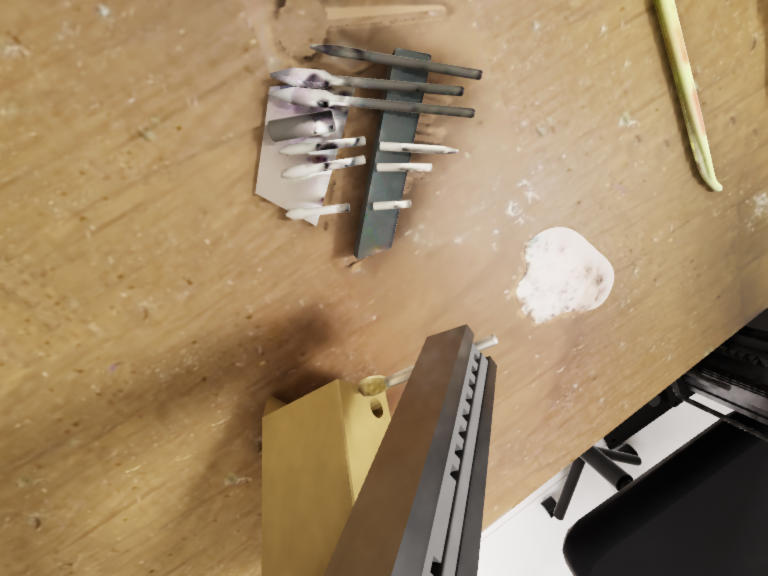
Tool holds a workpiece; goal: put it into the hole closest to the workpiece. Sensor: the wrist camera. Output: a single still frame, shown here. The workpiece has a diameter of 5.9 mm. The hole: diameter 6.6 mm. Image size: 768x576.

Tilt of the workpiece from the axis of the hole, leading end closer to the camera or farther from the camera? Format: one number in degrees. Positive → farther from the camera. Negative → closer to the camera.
+4
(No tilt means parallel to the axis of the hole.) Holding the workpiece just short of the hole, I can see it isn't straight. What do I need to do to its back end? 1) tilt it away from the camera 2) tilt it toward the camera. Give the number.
1
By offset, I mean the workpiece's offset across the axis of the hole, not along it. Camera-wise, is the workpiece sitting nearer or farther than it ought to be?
nearer
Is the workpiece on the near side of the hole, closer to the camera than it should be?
Yes
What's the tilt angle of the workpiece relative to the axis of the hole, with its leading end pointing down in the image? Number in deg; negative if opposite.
-3
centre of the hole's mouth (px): [376, 407]
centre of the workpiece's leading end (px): [360, 390]
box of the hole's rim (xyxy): [370, 397, 382, 418]
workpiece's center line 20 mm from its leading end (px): [412, 369]
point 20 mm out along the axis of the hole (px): [427, 385]
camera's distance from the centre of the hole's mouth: 11.4 cm
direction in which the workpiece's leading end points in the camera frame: [-0.77, 0.44, 0.46]
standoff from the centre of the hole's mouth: 1.6 mm
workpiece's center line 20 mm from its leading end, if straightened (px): [413, 364]
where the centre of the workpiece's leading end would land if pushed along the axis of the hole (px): [356, 391]
